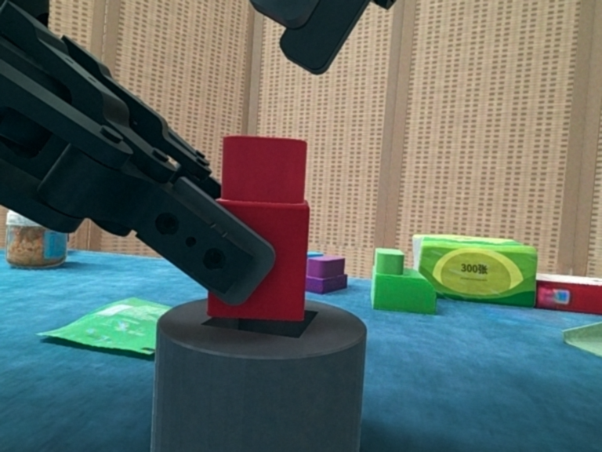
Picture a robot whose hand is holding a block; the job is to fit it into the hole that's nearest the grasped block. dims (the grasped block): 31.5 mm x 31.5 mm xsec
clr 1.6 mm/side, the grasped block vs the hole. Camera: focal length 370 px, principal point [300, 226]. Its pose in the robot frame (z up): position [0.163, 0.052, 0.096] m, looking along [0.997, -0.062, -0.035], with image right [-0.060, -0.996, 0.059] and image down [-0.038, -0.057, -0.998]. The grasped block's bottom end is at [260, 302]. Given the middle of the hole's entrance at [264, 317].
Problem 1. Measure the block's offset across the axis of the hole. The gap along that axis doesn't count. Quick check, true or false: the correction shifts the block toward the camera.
False
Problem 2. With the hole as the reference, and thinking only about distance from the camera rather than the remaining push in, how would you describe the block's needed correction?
Further from the camera
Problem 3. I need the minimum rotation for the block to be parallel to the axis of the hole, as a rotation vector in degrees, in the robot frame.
[1, 5, 0]
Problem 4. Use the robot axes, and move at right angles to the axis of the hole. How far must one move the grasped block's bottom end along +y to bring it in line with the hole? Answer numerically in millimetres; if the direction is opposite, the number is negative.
-2.0
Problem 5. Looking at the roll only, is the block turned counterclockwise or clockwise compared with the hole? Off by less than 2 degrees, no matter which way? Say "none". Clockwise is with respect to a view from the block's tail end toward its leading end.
counterclockwise
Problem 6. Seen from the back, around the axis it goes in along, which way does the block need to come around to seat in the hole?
Clockwise
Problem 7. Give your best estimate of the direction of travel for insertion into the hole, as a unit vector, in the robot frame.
[0.00, 0.00, -1.00]
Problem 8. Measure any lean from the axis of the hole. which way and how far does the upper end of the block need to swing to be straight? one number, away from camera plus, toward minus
+5.4°
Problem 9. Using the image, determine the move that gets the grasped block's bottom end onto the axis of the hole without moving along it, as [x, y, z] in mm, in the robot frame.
[2.9, -2.0, 0.0]
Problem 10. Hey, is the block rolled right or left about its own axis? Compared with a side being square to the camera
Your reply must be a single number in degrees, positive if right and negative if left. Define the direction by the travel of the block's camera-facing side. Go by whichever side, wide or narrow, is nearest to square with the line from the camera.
-5.1
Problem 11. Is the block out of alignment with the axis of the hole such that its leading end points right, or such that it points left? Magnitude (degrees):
right, 0.7 degrees
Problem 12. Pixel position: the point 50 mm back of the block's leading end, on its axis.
[265, 163]
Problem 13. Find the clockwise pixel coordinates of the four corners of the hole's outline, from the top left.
[199, 324], [239, 302], [318, 311], [298, 338]
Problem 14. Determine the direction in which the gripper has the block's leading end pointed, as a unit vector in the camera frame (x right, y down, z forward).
[-0.05, 0.99, 0.13]
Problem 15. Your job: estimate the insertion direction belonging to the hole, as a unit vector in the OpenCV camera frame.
[-0.06, 1.00, 0.03]
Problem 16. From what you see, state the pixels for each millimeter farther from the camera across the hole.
0.8
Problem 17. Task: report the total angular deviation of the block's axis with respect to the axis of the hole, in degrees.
5.5 degrees
